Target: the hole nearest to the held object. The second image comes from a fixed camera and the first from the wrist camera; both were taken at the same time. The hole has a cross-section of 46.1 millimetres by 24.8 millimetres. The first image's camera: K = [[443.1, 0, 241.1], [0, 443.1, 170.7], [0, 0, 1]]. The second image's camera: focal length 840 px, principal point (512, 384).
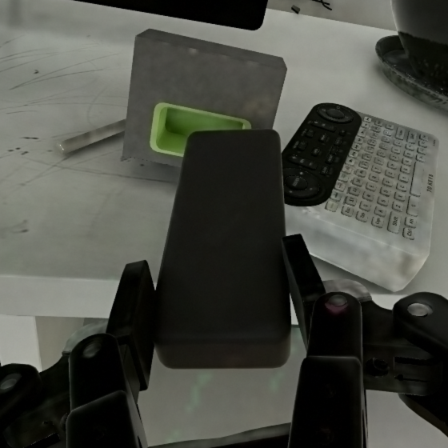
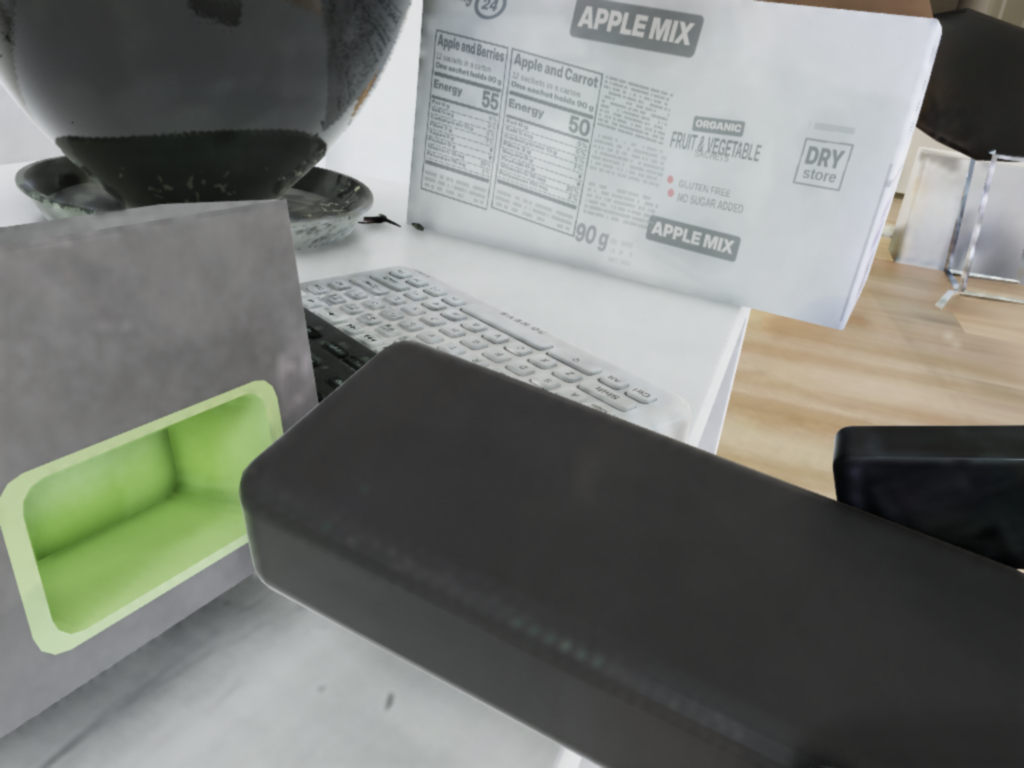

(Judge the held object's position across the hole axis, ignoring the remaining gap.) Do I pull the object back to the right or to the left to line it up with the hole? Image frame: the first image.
left

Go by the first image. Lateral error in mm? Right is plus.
19 mm

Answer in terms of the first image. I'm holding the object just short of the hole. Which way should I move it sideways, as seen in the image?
Left.

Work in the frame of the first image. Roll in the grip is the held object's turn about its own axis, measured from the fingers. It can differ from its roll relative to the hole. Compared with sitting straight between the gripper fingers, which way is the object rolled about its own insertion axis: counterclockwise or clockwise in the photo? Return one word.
clockwise

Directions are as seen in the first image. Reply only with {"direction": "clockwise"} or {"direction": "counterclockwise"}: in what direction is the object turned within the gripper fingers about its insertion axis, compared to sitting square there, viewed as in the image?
{"direction": "clockwise"}

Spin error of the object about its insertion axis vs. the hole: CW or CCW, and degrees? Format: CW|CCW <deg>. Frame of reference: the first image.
CCW 15

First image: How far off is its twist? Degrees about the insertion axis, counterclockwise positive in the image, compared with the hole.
+15

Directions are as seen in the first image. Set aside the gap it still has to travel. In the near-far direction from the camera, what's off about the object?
It's too near the camera.

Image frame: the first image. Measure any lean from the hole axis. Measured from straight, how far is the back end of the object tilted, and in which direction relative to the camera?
17°, away from the camera

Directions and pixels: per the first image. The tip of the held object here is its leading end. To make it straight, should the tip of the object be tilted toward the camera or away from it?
The tip should be tilted 17° away from the camera.

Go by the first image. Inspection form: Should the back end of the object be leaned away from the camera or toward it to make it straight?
The back end should be leaned 17° toward the camera.
